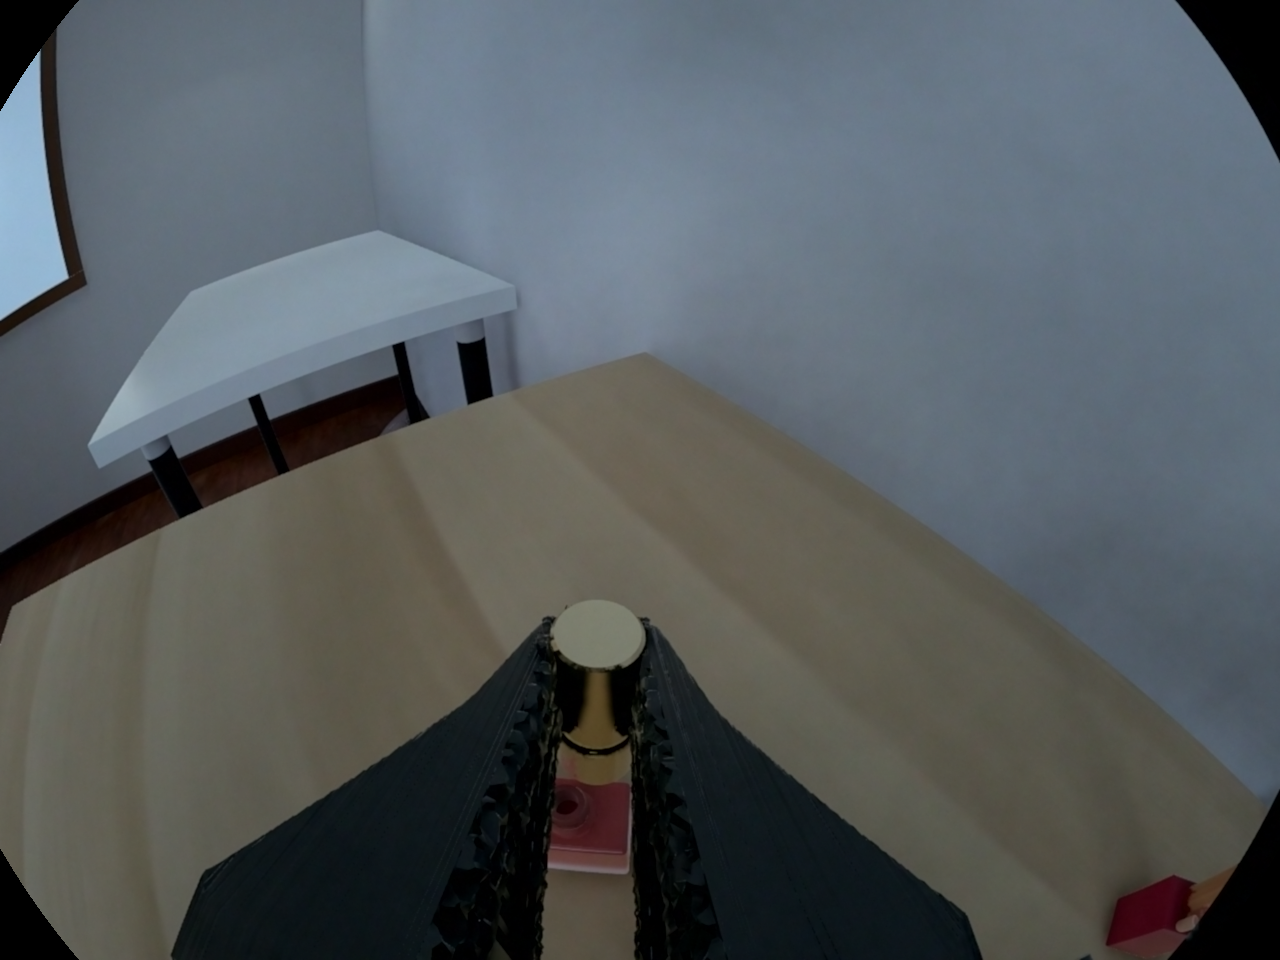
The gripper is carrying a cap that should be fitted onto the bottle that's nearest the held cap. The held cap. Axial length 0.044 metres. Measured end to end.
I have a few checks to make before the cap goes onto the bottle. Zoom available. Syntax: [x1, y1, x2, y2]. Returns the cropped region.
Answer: [450, 640, 690, 880]
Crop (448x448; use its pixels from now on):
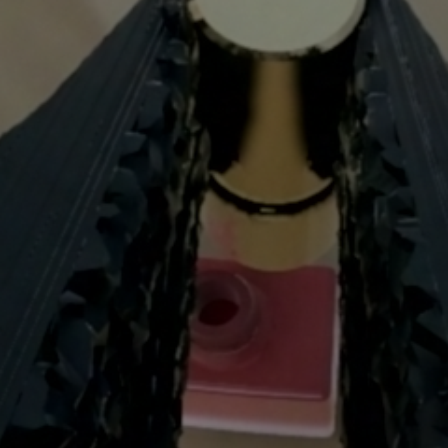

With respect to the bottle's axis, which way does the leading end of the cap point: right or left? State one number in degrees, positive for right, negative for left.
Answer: -4

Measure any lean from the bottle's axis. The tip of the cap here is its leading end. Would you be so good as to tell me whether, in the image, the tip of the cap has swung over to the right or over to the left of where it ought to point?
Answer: It has swung 4° over to the left.

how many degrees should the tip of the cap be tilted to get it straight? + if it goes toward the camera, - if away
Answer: -3°

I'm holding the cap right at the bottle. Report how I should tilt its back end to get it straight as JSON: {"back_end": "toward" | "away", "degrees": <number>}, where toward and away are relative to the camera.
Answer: {"back_end": "toward", "degrees": 3}

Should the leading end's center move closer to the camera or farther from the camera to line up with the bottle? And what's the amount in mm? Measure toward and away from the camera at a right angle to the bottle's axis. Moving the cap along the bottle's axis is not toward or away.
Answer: 5 mm closer

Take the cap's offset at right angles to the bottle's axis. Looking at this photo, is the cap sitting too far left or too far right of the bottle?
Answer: It's sitting too far right.

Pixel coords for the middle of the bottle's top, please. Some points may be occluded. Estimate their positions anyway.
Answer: (214, 303)

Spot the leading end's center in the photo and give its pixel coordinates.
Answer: (273, 206)

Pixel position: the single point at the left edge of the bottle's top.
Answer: (176, 310)

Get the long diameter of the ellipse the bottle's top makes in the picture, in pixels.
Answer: 77

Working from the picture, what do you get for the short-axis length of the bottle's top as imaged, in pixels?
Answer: 70

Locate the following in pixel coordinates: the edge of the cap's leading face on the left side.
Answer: (203, 220)

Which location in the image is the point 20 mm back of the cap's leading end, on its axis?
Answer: (274, 125)

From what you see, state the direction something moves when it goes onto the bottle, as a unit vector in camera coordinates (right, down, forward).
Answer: [-0.01, 0.79, 0.61]

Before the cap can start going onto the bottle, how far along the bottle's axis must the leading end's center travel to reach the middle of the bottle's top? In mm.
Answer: 18 mm

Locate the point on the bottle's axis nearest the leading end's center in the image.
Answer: (197, 261)

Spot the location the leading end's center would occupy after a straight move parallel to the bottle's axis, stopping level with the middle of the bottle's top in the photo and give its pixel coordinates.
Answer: (281, 253)
